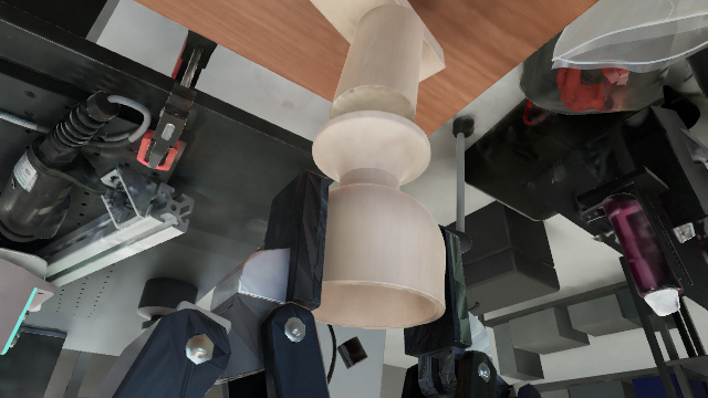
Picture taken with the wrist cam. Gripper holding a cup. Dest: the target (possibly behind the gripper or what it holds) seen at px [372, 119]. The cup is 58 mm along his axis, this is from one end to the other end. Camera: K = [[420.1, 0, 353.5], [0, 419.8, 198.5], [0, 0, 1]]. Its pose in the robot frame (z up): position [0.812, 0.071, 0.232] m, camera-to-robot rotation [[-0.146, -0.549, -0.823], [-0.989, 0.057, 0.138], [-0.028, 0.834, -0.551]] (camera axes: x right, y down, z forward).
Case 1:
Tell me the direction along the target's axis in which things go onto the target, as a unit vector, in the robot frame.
[0.00, 0.00, -1.00]

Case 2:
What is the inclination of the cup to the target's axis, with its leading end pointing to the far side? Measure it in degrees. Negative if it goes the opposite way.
-3.1

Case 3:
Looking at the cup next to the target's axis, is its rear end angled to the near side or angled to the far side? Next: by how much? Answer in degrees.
3.1° to the far side

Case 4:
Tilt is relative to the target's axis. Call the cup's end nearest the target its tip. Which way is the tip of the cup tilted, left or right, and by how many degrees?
Right, 2.1 degrees

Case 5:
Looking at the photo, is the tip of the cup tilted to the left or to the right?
To the right.

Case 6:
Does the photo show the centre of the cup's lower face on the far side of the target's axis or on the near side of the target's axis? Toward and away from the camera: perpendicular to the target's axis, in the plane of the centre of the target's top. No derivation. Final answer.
Far side

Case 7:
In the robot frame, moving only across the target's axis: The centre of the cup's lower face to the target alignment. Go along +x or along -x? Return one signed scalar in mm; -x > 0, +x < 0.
-2.2
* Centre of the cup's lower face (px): (371, 148)
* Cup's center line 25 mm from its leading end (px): (368, 210)
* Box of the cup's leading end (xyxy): [313, 108, 429, 180]
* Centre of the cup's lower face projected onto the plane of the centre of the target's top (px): (371, 123)
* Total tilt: 3.8°
